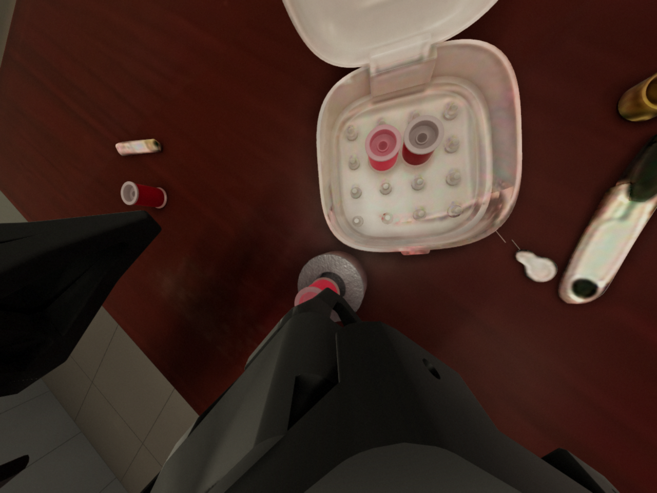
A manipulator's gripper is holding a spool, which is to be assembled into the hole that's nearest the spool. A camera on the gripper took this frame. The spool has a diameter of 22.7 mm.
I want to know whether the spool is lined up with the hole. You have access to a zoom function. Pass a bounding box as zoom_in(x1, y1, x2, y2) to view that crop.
zoom_in(280, 240, 380, 340)
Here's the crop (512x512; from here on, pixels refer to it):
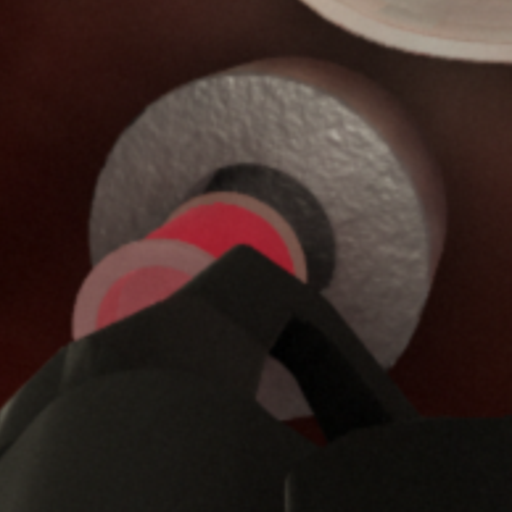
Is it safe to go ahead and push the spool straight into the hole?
Not yet. Shift the spool 2.7 mm right and 2.9 mm up in the image. Then guide it straight in.
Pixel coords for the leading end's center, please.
[229, 269]
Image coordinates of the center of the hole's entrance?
[251, 248]
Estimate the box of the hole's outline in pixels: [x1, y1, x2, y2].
[170, 163, 335, 331]
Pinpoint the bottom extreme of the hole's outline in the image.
[251, 332]
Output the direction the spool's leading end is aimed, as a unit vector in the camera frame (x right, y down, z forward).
[0.27, -0.06, 0.96]
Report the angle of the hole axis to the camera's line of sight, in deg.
21°
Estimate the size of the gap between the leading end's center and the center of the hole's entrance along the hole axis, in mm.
1.6 mm
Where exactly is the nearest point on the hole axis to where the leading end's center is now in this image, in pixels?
[248, 251]
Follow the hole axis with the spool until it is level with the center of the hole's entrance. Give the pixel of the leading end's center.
[232, 266]
